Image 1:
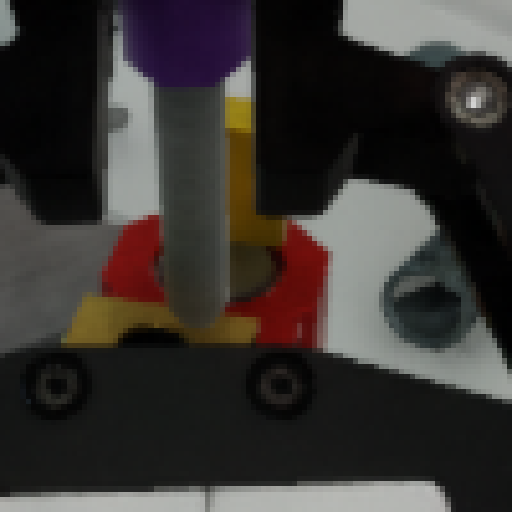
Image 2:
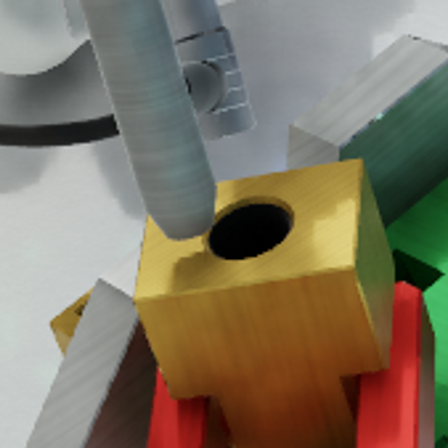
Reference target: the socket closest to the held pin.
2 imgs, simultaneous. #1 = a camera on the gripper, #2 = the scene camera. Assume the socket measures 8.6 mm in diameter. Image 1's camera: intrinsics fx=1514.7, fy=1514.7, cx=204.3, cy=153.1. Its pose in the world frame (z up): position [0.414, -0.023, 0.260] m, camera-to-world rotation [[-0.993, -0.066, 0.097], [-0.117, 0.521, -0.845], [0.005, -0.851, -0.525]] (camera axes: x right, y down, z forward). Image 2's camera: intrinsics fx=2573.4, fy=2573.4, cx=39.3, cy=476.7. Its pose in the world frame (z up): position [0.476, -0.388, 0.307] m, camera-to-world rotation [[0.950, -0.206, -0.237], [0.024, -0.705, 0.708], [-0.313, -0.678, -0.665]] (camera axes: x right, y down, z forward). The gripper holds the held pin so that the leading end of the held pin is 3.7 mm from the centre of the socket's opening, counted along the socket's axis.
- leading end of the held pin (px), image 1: (197, 313)
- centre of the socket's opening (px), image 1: (154, 348)
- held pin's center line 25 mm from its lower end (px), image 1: (193, 199)
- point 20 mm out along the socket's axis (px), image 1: (152, 220)
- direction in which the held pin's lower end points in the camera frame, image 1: [0.02, 0.62, 0.79]
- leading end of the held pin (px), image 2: (191, 232)
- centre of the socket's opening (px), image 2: (248, 228)
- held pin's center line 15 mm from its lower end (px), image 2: (150, 99)
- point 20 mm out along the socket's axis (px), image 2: (197, 81)
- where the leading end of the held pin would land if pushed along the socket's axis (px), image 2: (200, 258)
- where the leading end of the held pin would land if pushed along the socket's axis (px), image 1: (197, 336)
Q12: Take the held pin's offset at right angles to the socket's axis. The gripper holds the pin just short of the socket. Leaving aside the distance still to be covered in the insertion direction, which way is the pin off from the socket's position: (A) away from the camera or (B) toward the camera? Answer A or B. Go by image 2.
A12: B
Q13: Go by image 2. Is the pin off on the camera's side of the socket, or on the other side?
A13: the camera's side
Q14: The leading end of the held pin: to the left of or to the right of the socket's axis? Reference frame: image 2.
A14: left
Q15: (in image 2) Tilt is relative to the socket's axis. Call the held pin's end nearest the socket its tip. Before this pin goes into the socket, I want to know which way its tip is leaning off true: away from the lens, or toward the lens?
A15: Toward the lens
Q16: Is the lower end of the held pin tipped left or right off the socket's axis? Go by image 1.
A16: right
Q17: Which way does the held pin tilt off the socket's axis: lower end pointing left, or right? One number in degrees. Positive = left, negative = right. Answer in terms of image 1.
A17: -2
